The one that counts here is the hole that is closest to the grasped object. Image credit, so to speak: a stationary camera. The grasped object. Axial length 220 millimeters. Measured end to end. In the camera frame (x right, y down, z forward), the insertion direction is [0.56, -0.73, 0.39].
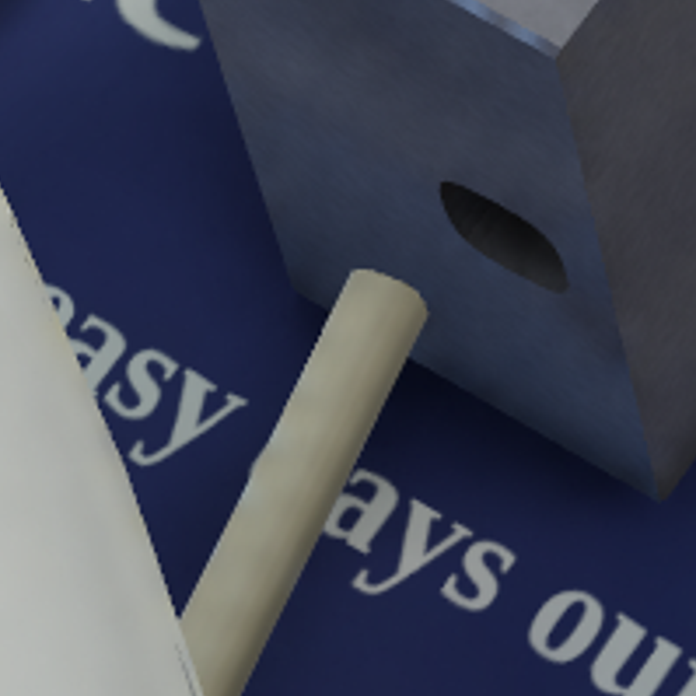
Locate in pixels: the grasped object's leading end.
[392, 289]

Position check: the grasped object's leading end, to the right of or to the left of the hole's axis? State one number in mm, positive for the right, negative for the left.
-3.8

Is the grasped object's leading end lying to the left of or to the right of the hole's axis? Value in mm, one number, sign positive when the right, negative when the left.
-3.8

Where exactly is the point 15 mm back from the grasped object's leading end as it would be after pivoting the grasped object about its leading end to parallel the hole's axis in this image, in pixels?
[257, 467]

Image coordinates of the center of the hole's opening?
[504, 237]

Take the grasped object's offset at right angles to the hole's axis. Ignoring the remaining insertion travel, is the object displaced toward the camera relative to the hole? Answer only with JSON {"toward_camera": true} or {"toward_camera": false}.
{"toward_camera": true}
